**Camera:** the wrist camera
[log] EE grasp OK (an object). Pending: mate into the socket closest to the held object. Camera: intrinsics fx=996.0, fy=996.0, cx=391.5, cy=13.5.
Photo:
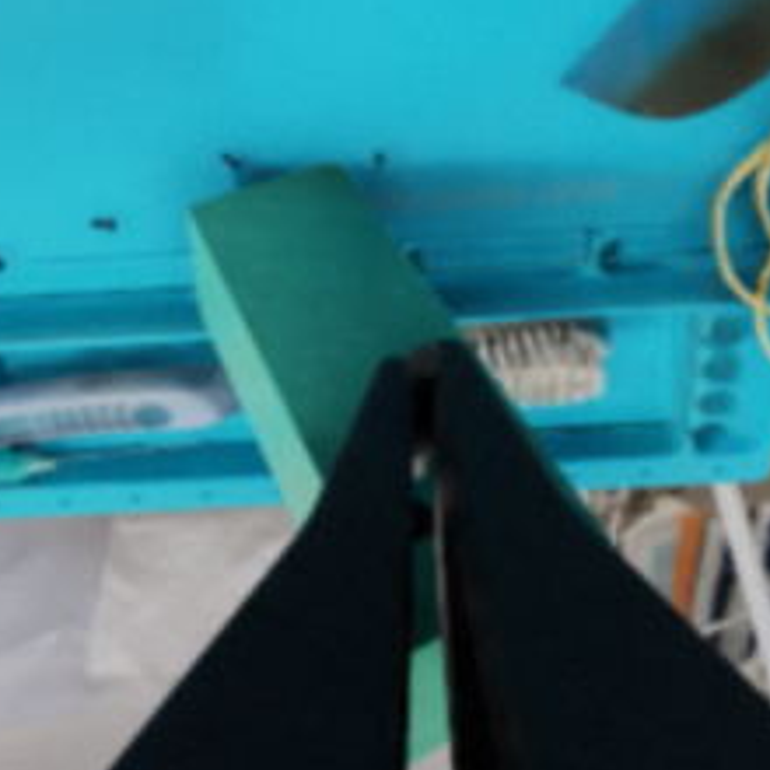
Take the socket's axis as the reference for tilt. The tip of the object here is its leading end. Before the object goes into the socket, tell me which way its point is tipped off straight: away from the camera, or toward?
Away
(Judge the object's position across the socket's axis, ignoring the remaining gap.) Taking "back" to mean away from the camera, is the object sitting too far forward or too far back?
too far back
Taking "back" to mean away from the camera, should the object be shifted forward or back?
forward
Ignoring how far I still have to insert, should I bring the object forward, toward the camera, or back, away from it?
I should bring it forward.
